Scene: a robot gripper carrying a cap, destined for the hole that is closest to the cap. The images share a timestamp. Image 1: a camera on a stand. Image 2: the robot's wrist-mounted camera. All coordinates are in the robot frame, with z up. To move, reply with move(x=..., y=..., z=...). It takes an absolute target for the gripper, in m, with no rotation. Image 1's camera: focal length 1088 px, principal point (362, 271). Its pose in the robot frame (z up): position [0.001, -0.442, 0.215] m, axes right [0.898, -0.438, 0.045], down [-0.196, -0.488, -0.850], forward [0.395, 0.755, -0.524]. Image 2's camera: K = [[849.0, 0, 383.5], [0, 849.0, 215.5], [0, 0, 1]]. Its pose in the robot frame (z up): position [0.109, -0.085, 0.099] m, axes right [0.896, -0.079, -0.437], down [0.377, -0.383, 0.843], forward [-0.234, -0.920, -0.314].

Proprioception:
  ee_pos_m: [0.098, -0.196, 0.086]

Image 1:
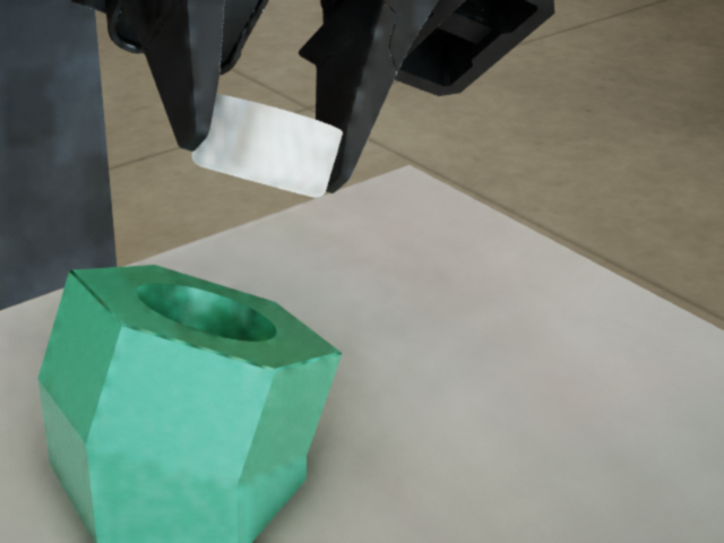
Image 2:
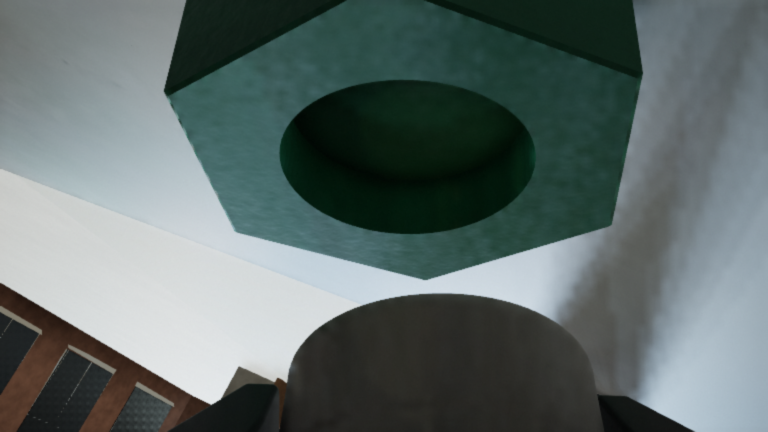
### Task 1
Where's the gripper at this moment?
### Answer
[0.098, -0.196, 0.086]

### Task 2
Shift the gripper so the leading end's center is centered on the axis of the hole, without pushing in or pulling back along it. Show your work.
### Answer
Now at [0.098, -0.196, 0.086]
Move by [-0.005, -0.006, 0.003]
x: 0.098 - 0.005 = 0.093
y: -0.196 - 0.006 = -0.202
z: 0.086 + 0.003 = 0.089
So: move(x=0.093, y=-0.202, z=0.089)
